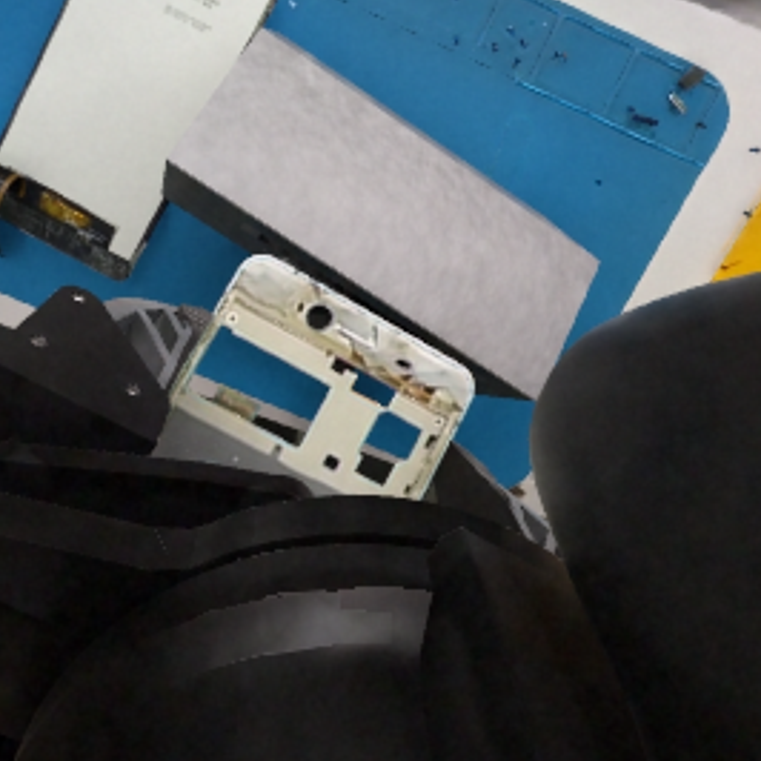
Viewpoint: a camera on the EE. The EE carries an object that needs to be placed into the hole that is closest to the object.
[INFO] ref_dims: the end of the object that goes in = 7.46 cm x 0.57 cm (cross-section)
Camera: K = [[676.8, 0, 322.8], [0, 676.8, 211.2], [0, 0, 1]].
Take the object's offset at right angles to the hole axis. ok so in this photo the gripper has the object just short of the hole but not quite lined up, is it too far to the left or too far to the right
too far to the right

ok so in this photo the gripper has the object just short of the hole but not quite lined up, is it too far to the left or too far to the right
too far to the right

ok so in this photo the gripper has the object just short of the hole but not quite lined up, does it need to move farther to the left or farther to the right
farther to the left

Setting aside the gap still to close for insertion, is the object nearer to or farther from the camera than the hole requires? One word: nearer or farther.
nearer

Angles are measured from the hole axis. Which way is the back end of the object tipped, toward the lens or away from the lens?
Away from the lens

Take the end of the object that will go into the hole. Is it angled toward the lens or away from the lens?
Toward the lens
